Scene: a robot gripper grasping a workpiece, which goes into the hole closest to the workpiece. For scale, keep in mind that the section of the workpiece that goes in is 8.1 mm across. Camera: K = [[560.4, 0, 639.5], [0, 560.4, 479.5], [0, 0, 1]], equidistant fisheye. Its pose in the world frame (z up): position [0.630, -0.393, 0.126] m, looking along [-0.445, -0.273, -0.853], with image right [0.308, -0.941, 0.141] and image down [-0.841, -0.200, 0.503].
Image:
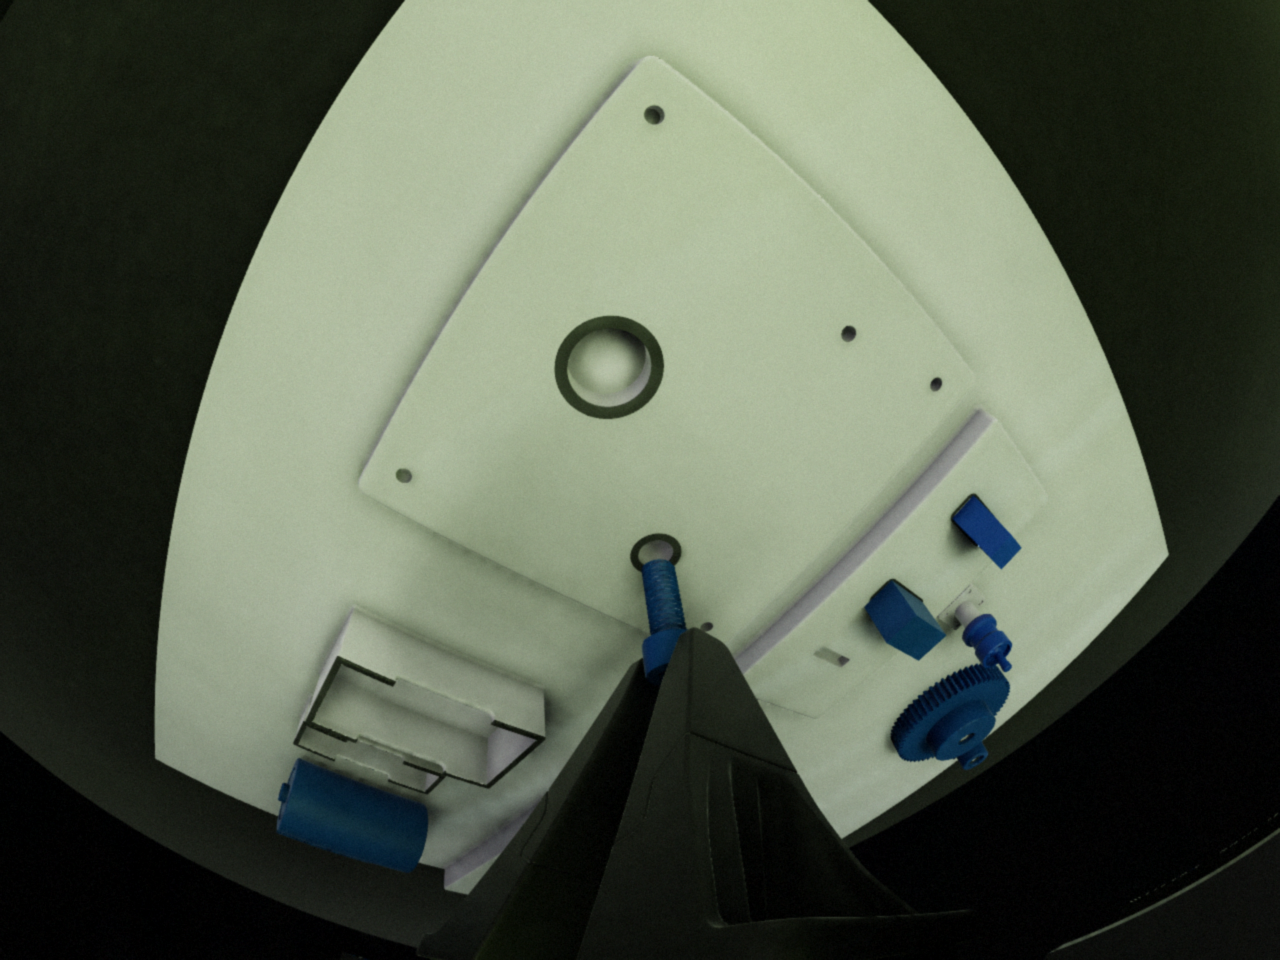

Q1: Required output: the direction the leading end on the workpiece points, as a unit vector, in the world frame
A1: [0.23, 0.05, -0.97]
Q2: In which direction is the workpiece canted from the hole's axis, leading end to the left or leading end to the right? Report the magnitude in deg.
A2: 4° right
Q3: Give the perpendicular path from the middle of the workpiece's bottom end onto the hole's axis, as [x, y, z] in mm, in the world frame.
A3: [0.5, -0.2, 0.0]
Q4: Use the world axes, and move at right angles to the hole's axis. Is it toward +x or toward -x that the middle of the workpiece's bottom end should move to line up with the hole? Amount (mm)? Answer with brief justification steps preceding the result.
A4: Move to the right ≈ 0.4 mm, along [0.51, -0.86, 0.00]
Move away from the viewer ≈ -0.3 mm, along [-0.86, -0.51, 0.00]
x: 0.4 × 0.51 + -0.3 × -0.86 = 0.5 mm
=> 0.5 mm +x
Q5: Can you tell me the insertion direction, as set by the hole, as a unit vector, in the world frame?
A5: [0.00, 0.00, -1.00]
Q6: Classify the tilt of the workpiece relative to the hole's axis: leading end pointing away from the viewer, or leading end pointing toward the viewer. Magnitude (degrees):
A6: 13° toward
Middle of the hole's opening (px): (656, 554)
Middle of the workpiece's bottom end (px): (658, 569)
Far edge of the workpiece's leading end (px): (660, 578)
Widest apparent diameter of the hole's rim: 36 px
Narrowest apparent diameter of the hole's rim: 27 px
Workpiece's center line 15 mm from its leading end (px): (666, 622)
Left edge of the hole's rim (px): (638, 559)
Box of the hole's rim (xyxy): [638, 540, 673, 568]
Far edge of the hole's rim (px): (659, 567)
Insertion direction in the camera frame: [-0.14, -0.50, 0.85]
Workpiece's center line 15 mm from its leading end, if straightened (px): (669, 611)
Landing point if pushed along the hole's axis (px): (654, 555)
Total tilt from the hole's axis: 14°
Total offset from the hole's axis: 0.5 mm
